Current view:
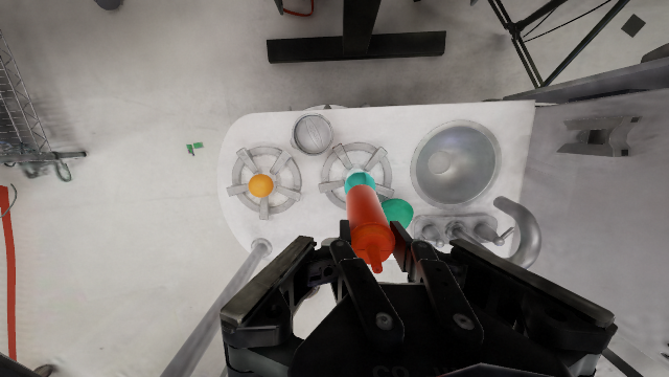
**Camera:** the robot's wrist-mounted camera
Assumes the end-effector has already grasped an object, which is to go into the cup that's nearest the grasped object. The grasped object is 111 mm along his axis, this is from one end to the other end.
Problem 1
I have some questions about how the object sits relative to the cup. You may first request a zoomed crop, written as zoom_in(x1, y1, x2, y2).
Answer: zoom_in(300, 150, 440, 290)
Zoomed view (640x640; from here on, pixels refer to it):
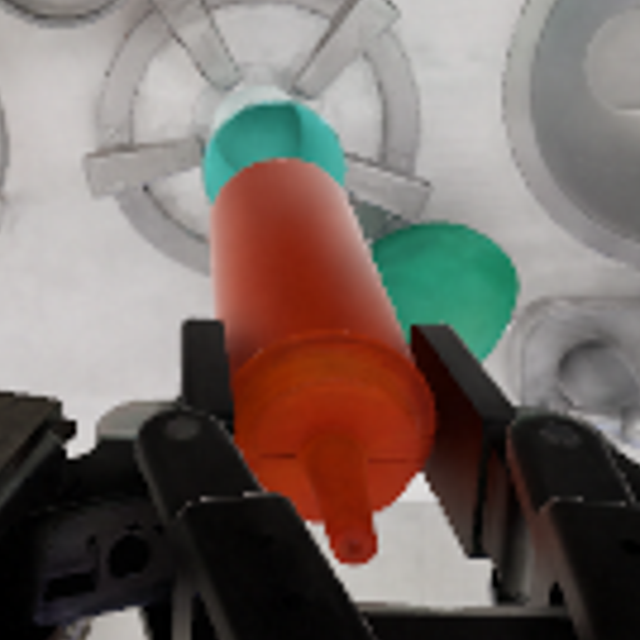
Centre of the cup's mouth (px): (273,171)
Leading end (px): (279,224)
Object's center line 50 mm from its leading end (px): (302,323)
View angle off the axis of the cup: 15 degrees
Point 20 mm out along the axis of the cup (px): (279,186)

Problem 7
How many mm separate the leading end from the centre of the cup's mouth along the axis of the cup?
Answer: Unclear from nearly end-on: roughly 77 to 110 mm. A look from the side would help.
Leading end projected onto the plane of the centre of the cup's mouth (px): (253,147)

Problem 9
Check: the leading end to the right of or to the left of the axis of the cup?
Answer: Left

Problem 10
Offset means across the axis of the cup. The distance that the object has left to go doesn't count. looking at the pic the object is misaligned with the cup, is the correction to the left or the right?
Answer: to the right

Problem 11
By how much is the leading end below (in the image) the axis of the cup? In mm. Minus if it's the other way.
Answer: -8

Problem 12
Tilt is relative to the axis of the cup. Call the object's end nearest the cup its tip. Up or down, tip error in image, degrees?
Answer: Up 6°

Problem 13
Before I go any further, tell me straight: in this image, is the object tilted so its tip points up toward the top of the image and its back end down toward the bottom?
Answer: Yes
